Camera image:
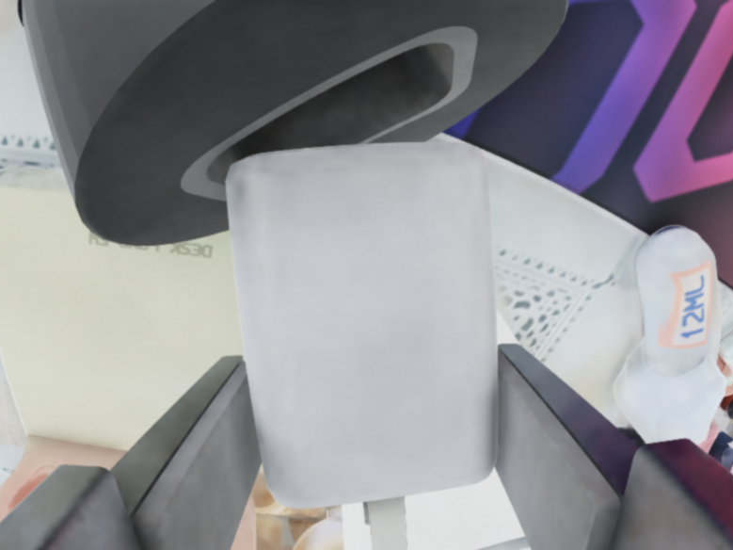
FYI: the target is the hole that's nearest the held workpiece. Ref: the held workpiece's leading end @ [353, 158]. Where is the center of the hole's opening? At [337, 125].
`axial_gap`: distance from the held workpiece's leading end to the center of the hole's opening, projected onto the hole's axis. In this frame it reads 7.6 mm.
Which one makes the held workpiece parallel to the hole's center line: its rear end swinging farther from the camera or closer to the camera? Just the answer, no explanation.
closer
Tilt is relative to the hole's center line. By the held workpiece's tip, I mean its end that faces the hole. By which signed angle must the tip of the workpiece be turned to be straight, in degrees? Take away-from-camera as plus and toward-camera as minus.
+3.2°
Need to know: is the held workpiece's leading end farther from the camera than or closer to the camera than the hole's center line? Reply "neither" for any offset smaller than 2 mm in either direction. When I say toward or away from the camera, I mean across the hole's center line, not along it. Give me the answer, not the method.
closer
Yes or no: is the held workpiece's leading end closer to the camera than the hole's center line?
yes
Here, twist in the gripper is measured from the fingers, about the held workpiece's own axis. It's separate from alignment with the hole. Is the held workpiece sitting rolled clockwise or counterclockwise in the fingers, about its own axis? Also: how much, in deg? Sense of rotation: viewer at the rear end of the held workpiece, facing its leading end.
clockwise, 7.3°
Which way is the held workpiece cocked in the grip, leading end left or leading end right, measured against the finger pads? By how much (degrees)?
left, 2.1°
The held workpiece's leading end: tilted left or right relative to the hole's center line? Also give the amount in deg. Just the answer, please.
right, 21.7°
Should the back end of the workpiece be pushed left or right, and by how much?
Right, 21.7°
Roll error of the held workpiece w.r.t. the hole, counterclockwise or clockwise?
clockwise
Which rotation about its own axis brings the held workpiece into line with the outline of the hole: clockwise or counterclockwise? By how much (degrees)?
counterclockwise, 15.4°
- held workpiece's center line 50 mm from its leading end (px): [377, 447]
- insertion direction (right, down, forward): [-0.44, -0.89, -0.14]
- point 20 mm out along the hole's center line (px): [389, 225]
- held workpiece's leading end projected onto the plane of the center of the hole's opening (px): [332, 120]
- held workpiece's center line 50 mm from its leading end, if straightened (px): [482, 428]
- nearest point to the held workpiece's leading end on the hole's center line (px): [357, 161]
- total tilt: 22.0°
